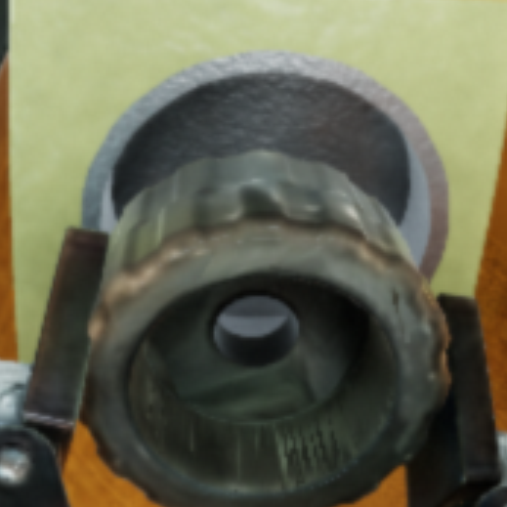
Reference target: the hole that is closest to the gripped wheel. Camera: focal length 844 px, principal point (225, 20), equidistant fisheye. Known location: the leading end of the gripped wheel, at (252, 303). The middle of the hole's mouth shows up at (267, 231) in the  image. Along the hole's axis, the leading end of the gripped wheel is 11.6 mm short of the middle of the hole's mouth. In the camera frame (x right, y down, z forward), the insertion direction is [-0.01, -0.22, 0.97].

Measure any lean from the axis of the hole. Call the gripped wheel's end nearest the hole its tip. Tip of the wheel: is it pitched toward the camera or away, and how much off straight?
Away, 4°

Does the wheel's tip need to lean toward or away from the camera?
It needs to lean toward the camera.

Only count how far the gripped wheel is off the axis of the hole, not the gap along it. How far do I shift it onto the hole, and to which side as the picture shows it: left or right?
4 mm to the right

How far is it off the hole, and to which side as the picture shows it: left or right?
4 mm to the left

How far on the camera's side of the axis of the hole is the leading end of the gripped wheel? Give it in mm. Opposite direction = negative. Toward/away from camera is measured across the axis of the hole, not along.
-9

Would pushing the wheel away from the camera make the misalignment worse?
Yes

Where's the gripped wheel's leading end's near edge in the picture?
(235, 151)

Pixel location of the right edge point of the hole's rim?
(430, 211)

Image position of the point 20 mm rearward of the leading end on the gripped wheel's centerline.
(259, 359)

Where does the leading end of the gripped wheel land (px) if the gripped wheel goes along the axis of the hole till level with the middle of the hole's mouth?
(250, 272)

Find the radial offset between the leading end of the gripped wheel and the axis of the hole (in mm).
10
